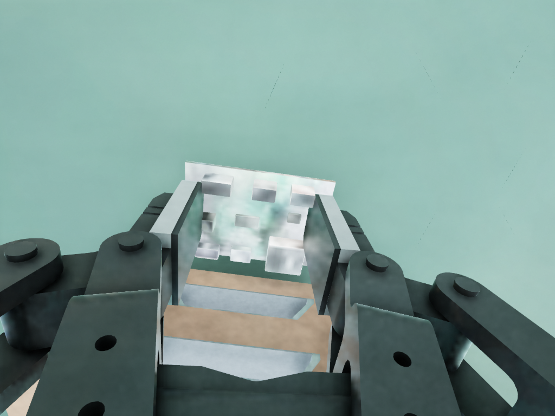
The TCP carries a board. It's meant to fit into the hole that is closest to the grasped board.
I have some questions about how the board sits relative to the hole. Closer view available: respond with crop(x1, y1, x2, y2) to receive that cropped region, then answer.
crop(120, 100, 410, 390)
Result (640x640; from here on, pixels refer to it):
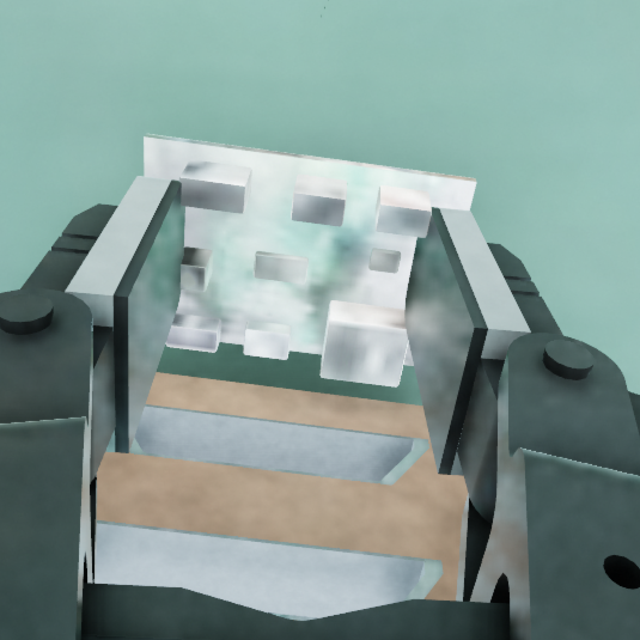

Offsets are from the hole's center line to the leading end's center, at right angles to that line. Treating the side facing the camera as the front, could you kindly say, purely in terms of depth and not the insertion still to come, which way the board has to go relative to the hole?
Toward the front

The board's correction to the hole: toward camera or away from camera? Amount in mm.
Toward camera, 3.6 mm.

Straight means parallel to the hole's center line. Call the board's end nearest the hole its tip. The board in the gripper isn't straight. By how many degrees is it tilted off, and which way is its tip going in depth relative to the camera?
3°, tip away from the camera

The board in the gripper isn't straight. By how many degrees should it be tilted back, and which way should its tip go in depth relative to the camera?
3°, tip toward the camera
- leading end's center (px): (287, 360)
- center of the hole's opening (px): (265, 443)
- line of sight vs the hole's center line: 47 deg
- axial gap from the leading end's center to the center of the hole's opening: 16.5 mm
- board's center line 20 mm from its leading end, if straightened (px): (299, 264)
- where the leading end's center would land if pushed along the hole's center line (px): (278, 431)
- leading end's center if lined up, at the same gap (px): (273, 371)
